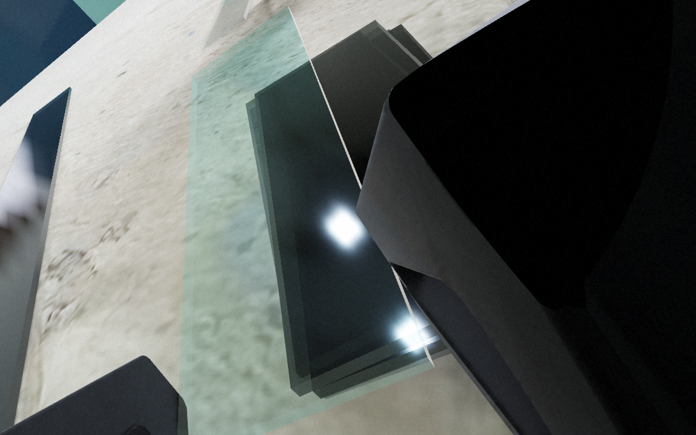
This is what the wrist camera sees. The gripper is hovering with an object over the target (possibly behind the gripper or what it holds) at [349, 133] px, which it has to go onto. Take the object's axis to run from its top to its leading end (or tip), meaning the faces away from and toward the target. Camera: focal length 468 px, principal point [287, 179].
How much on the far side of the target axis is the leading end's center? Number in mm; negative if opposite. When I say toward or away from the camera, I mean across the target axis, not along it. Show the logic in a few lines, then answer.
Leading end at [260, 150], target at [349, 133]
Gap along the axis ≈ 13.6 mm
Pushed straight on, it lands at [283, 181]
Its miss has a component of 4.0 px closer to the camera
Scale that way ≈ 1.57 px/mm
Offset = 4.0 / 1.57 = 2.5 mm
Answer: -2.5
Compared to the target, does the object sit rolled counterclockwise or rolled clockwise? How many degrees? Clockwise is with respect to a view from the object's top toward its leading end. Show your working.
Across its leading end, its midline runs from [195, 186] to [331, 111]
Matched to the target, that would run from [195, 187] to [331, 110]
So it's rolled about 2° clockwise
Answer: 2° clockwise
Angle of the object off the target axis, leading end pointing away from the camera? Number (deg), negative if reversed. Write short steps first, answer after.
Leading end at [260, 150]
10 mm back along its center line: [243, 127]
If it were straight, that would be at [242, 125]
The difference has a component of 1.7 px closer to the camera
At about 1.32 px/mm, that's 1.7 / 1.32 = 1.3 mm
Its top leans asin(1.3 / 10) = 7° that way, so its leading end points farther from the camera
Answer: 7
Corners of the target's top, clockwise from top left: [253, 94], [375, 19], [616, 240], [289, 391]
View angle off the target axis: 60°
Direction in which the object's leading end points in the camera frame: [0.48, 0.63, 0.61]
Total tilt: 7°
